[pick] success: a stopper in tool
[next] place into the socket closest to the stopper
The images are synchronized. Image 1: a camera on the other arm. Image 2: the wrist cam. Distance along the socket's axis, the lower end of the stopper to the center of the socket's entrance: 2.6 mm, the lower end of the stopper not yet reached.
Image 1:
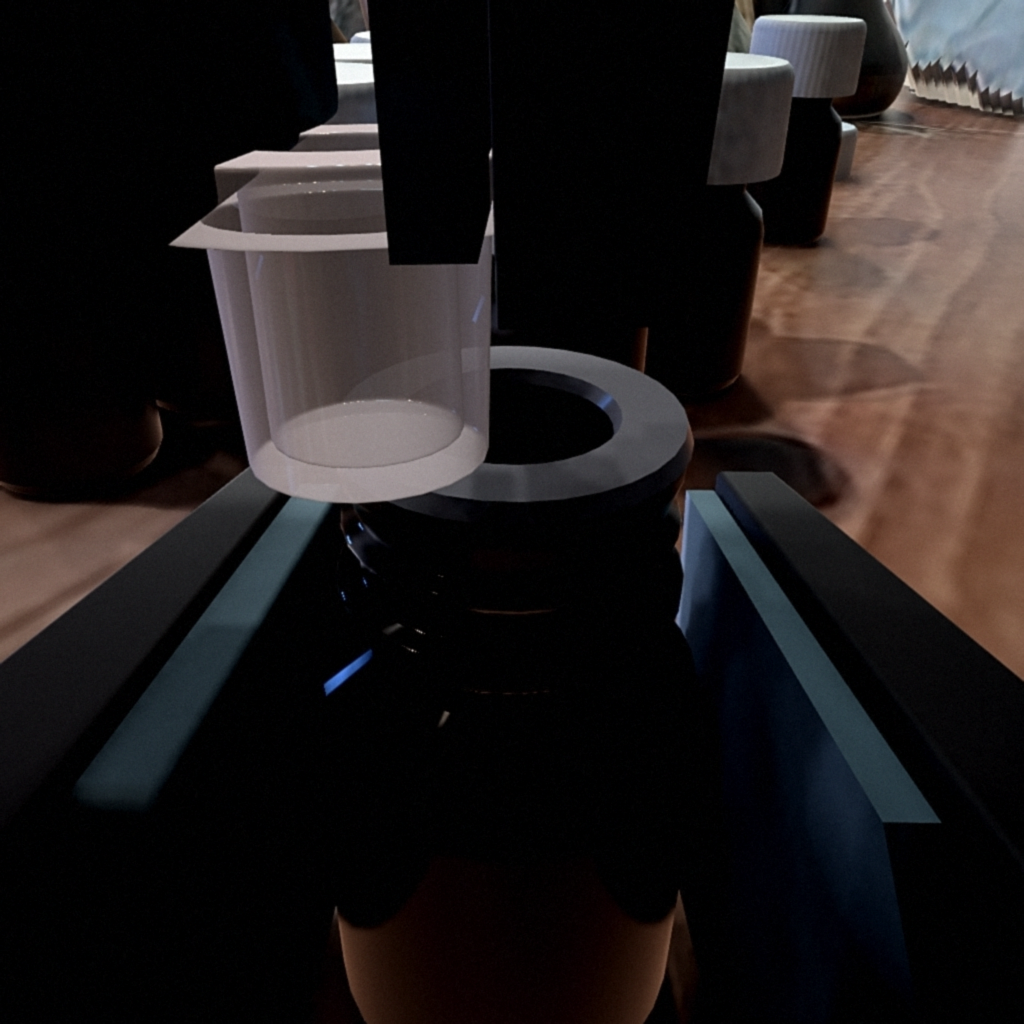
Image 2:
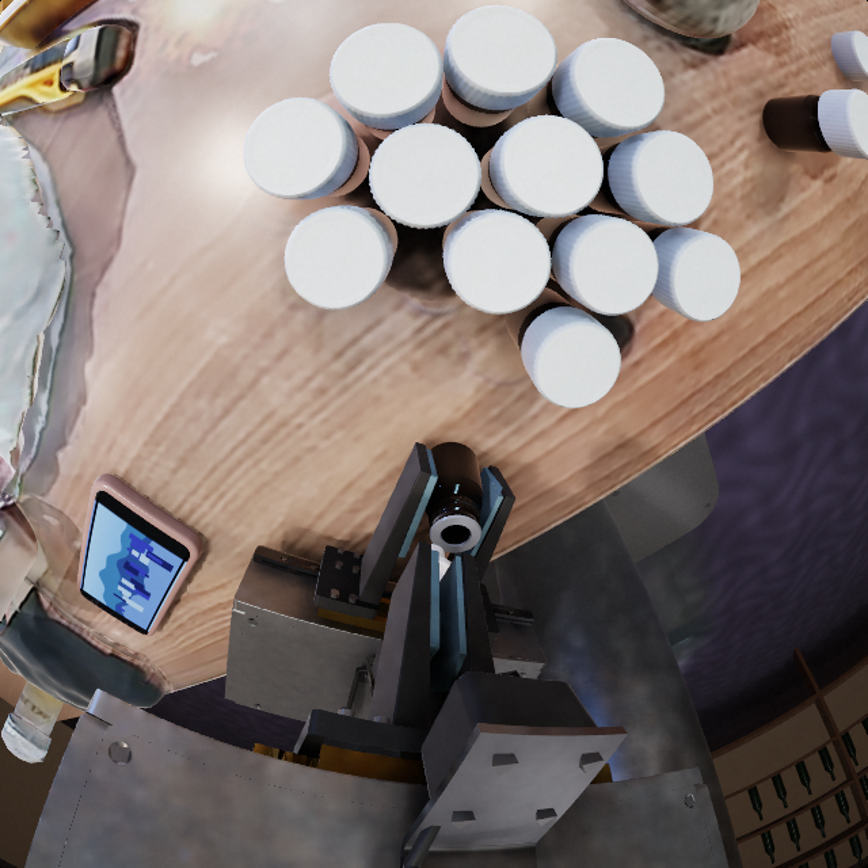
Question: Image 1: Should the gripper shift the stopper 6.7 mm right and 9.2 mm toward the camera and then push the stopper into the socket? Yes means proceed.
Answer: No. That move goes the wrong way. Tilt the stopper's tail end 5° toward the camera, pivoting on its leading end. Shift the stopper 6.7 mm right and 9.2 mm away from the camera. Then slide it straight in.
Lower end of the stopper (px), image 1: [371, 453]
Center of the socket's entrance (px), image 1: [512, 412]
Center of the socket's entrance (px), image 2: [455, 535]
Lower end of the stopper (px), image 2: [431, 554]
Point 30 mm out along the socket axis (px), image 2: [460, 602]
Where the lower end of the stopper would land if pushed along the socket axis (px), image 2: [431, 549]
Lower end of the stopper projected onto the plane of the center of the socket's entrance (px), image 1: [375, 505]
